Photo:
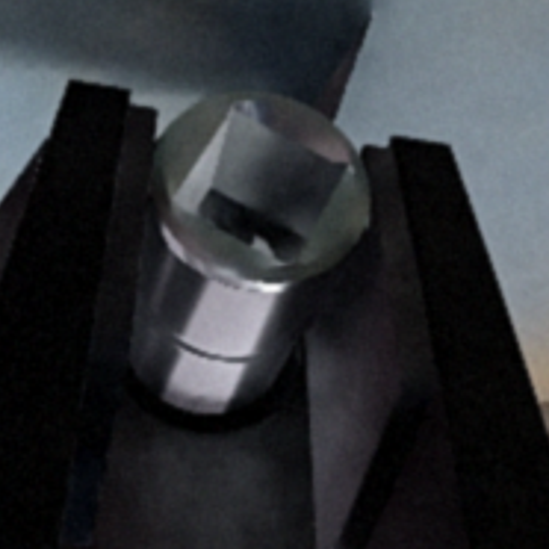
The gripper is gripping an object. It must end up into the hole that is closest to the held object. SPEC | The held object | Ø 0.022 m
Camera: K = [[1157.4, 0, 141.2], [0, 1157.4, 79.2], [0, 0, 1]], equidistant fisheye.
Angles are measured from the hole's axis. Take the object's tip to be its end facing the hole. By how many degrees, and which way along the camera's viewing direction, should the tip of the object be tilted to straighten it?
5° toward the camera
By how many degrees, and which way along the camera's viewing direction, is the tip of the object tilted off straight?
5° away from the camera
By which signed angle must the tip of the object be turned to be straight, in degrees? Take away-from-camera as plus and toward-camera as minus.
-5°
